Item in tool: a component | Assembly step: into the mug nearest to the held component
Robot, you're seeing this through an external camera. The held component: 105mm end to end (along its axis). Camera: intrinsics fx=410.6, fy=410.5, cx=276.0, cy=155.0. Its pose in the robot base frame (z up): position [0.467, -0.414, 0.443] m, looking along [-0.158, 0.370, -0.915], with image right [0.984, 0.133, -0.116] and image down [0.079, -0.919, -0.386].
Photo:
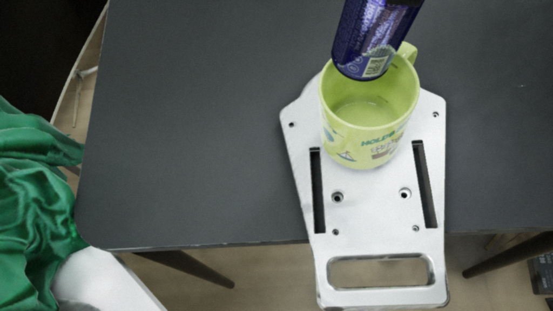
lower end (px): (360, 56)
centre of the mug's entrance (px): (368, 84)
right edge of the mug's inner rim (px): (416, 90)
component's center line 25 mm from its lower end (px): (368, 37)
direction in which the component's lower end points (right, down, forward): [-0.05, 0.38, 0.92]
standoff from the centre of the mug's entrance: 6.2 mm
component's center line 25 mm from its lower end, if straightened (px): (362, 37)

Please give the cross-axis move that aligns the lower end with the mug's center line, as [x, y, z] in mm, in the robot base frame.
[8.3, -24.6, 0.0]

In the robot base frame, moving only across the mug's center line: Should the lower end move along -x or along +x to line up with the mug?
+x

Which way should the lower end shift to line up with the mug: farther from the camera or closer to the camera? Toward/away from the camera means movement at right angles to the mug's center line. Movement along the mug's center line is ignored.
closer

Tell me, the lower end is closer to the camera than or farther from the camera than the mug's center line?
farther

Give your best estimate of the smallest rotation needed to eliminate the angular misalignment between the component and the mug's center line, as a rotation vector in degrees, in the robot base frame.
[1, -10, 0]

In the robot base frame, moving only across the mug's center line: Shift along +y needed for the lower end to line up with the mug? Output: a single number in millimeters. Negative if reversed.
-24.6

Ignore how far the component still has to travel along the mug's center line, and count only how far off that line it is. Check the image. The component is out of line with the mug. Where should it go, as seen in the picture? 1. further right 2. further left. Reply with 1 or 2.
1

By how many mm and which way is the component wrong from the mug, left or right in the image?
9.8 mm left
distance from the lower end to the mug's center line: 25.9 mm
